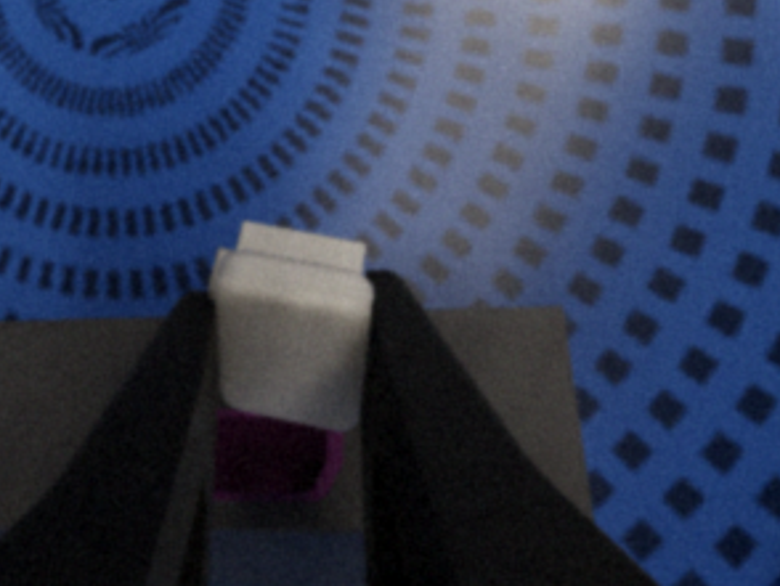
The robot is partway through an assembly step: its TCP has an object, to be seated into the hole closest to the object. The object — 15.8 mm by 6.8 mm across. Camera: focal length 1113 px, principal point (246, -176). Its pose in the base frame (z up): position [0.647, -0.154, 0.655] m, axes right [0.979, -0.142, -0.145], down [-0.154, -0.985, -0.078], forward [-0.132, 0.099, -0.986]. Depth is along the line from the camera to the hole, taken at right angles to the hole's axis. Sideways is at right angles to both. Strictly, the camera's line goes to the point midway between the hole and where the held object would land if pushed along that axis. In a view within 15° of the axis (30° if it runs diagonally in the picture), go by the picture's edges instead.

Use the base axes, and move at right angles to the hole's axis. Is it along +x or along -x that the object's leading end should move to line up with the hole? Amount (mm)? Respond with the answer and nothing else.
-x, 8.6 mm
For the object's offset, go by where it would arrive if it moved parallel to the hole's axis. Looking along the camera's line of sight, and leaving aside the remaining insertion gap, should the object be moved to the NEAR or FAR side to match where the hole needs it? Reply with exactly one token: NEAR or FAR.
FAR
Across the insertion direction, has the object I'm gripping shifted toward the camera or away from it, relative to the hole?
It has shifted toward the camera.
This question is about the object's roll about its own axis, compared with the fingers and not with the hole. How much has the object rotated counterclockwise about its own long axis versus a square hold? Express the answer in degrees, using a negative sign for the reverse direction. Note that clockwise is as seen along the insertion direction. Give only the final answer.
-9.9
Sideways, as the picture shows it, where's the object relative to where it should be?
Too far right
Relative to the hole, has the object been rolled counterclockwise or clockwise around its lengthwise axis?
Clockwise
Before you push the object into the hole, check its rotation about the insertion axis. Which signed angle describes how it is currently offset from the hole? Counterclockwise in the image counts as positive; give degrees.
-7.9°
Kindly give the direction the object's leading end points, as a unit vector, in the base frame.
[-0.19, -0.70, -0.68]
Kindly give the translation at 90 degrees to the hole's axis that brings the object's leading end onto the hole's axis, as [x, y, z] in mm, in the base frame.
[-8.6, 2.2, -2.2]
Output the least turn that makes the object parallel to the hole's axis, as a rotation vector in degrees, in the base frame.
[2, -8, 8]
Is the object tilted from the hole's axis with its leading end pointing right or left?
Left
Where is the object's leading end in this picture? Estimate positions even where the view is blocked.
(293, 389)
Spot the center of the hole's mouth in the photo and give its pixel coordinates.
(253, 453)
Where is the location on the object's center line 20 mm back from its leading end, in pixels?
(296, 285)
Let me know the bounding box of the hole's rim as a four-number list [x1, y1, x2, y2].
[182, 416, 327, 492]
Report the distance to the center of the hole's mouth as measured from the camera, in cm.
14.7 cm
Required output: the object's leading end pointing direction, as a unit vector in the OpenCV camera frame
[0.01, 0.78, 0.63]
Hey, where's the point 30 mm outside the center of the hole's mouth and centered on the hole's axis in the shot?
(193, 335)
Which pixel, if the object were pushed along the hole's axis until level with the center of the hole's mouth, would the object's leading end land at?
(329, 477)
